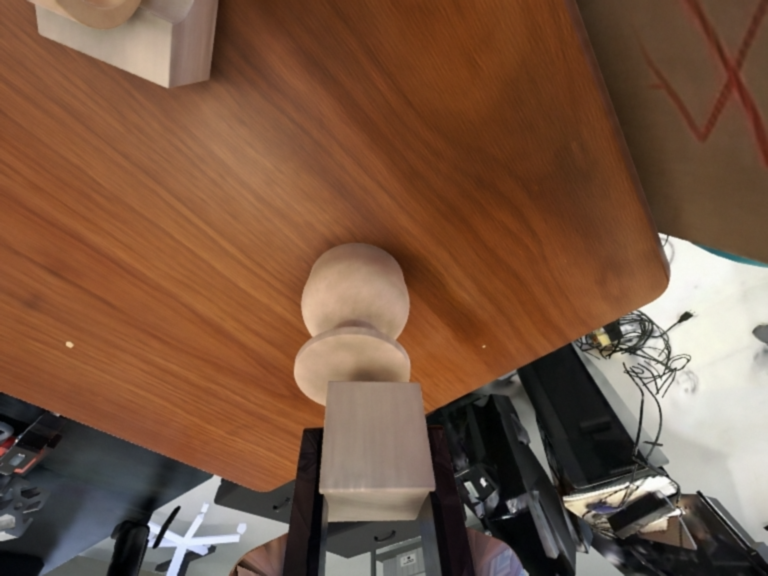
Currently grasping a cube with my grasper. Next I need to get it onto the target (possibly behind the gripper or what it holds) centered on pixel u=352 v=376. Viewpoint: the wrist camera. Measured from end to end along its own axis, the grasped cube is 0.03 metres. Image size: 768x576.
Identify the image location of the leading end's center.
(370, 403)
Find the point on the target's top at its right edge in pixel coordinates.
(410, 377)
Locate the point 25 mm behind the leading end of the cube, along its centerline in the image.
(371, 488)
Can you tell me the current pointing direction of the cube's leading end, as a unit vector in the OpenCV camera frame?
[-0.04, -0.68, 0.73]
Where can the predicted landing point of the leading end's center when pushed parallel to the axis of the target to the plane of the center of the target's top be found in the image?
(370, 380)
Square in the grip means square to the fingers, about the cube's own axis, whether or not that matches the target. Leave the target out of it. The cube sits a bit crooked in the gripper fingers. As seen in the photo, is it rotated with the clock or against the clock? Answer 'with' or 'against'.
with
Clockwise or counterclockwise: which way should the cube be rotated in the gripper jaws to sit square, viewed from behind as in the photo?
Counterclockwise
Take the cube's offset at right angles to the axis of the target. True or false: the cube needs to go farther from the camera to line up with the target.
False
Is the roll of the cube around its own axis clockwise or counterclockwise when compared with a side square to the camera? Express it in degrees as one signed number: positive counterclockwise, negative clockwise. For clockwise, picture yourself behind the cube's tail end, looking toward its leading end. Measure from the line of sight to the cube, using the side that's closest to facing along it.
-5
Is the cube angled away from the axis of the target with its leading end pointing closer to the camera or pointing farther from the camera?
closer
